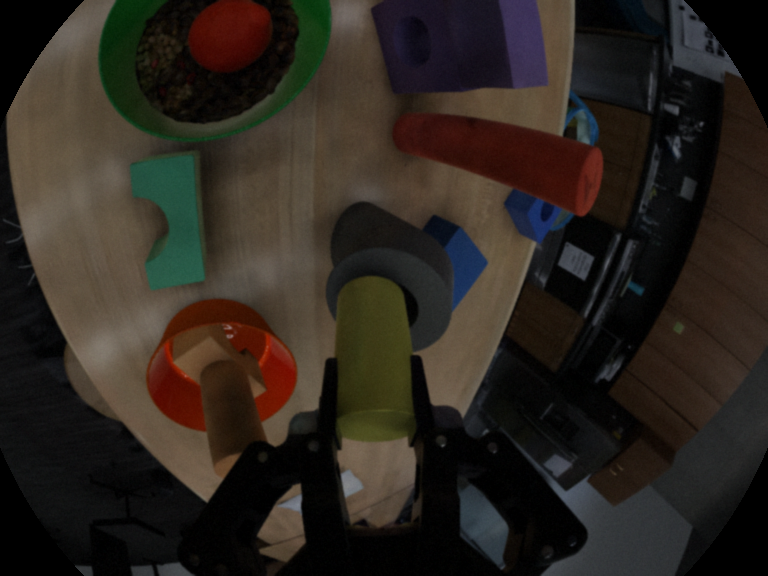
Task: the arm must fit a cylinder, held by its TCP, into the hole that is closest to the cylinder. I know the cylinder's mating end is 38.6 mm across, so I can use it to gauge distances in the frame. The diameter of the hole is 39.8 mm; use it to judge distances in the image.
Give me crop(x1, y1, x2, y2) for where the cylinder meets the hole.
crop(170, 200, 470, 500)
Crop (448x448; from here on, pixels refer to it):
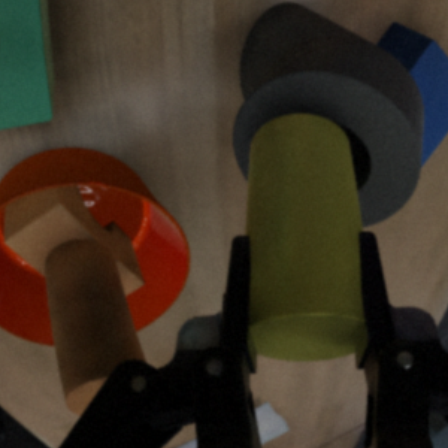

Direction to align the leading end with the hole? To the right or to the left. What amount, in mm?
10 mm right

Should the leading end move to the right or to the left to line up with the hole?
Right

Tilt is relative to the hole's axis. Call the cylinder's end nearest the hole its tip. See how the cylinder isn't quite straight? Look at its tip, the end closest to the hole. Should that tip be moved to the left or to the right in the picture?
Right

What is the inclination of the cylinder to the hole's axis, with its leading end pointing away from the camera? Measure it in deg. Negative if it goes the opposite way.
-4

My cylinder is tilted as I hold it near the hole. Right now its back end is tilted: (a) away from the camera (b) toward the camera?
a

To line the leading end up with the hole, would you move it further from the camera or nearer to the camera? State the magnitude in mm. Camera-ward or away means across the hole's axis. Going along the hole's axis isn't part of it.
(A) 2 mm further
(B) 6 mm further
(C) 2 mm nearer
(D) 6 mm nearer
B

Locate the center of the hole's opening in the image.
(322, 161)

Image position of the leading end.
(300, 151)

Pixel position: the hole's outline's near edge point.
(339, 123)

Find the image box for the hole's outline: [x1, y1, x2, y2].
[276, 118, 371, 198]

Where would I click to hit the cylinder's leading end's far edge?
(286, 182)

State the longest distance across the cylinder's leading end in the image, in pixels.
99

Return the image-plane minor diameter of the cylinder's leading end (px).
70

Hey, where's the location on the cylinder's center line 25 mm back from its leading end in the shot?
(302, 203)

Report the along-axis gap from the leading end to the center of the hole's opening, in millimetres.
8

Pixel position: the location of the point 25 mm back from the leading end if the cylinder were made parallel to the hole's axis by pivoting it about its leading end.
(280, 193)

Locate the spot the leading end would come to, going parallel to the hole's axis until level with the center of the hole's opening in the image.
(305, 140)
